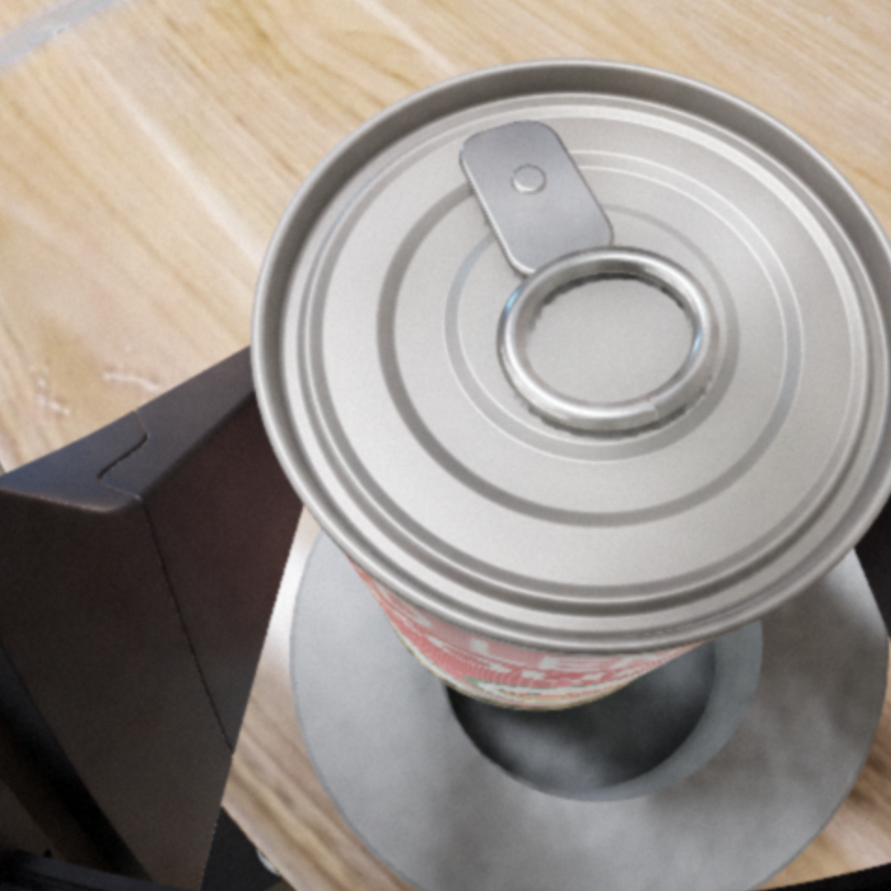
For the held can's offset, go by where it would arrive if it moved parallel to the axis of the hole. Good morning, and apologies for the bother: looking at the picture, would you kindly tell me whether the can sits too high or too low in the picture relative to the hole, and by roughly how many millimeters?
Too high, by 19.4 mm
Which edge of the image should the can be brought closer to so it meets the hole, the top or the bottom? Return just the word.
bottom
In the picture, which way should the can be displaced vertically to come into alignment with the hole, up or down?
Down
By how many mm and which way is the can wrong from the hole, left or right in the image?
13.4 mm left
